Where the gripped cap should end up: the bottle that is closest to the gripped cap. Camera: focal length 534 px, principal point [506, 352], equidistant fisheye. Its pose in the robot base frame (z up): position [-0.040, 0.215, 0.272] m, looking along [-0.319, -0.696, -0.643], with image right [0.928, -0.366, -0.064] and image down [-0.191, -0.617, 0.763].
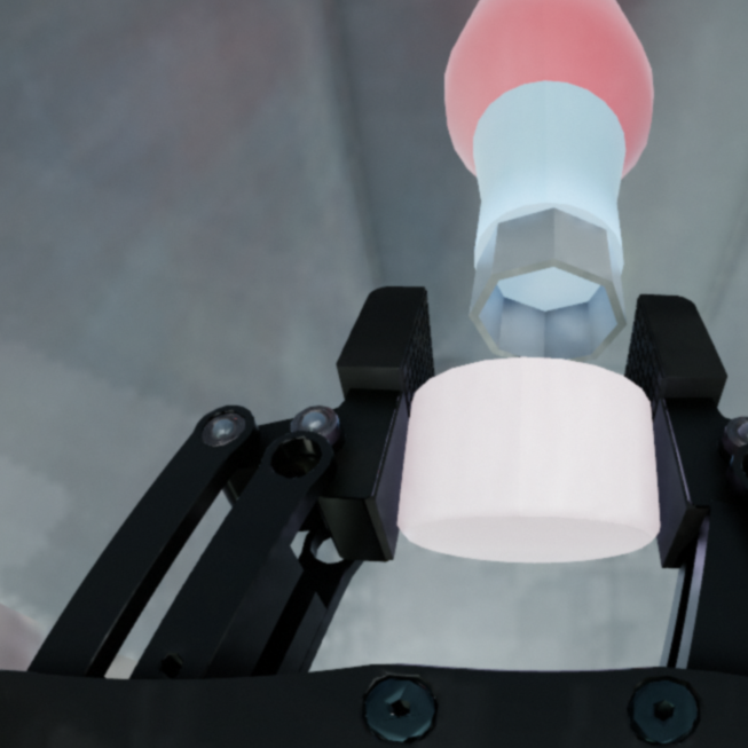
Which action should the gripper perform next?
Tilt the gripped cap's back end 9° nearer to the camera, pivoting on its leading end. Move the gripped cap 2.1 mm to the right and 3.9 mm further from the camera. Then guide it straight on.
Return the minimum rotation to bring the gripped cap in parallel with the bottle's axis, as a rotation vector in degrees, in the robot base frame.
[-9, 2, 0]
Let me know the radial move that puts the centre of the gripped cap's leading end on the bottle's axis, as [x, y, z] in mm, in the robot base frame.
[0.6, -4.4, 0.0]
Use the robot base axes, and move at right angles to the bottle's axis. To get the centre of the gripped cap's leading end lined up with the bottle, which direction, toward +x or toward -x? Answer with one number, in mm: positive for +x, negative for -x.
0.6
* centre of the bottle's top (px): [548, 319]
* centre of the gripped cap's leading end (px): [530, 418]
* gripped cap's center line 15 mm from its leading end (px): [528, 536]
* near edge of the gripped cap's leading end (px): [531, 356]
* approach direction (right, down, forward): [0.06, -0.76, 0.64]
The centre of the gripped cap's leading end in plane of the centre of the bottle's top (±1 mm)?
no
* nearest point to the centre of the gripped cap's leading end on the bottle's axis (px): [546, 434]
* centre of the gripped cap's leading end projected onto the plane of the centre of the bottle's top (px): [535, 301]
